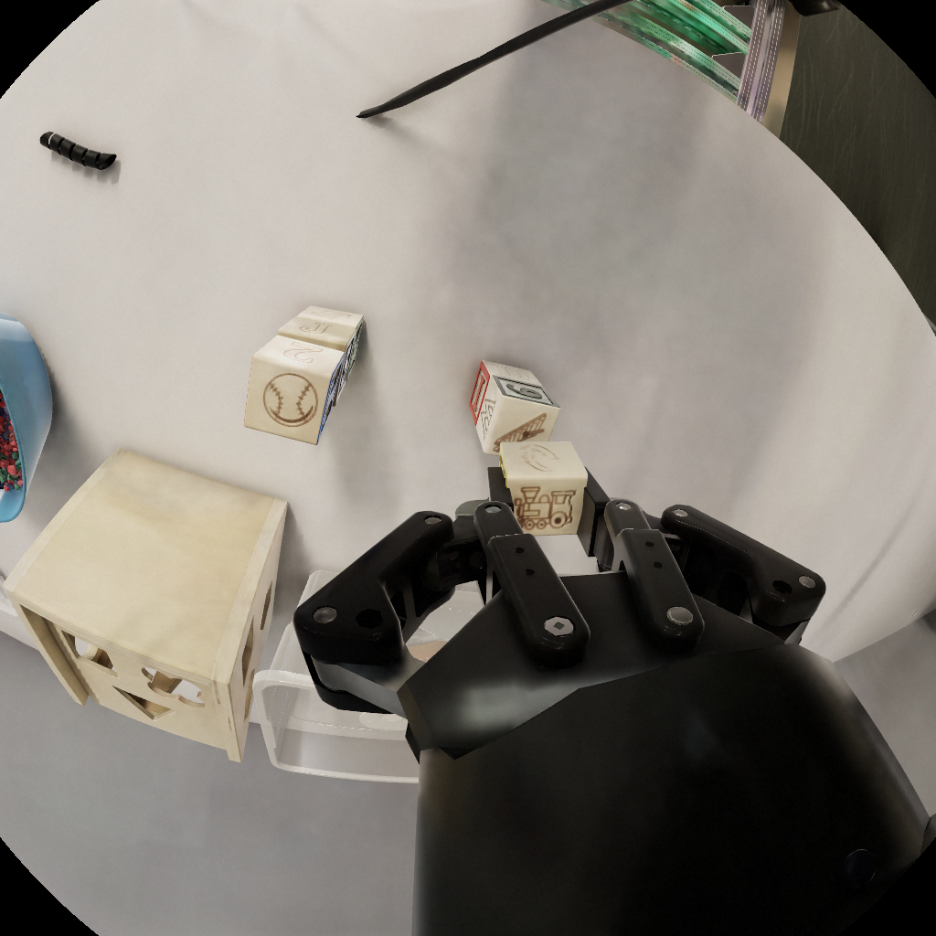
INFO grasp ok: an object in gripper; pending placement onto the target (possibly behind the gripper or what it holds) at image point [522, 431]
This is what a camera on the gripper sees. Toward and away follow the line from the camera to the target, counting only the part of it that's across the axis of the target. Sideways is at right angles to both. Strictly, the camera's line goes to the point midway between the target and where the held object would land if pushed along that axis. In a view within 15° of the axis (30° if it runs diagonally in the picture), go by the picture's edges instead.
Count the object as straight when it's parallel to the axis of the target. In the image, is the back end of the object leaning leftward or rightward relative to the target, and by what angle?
Leftward, 4°
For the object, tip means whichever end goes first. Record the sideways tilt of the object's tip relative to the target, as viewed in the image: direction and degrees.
Right, 4°
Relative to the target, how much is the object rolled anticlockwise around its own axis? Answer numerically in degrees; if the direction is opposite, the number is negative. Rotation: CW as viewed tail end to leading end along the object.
15
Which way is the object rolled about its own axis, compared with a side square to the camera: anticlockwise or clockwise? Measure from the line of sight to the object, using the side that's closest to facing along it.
clockwise
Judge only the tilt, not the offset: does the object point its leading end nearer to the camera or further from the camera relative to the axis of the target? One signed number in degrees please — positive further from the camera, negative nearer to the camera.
5
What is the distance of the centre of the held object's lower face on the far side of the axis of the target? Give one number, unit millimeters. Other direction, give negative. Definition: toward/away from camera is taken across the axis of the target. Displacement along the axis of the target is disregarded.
6.7
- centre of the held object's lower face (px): [533, 469]
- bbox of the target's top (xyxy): [483, 395, 562, 464]
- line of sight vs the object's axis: 31 deg
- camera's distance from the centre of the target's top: 19.2 cm
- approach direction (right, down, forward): [-0.12, -0.53, 0.84]
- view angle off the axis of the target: 30 deg
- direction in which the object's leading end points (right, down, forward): [-0.02, -0.49, 0.87]
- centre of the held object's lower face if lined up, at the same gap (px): [535, 454]
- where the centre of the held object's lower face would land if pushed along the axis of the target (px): [521, 445]
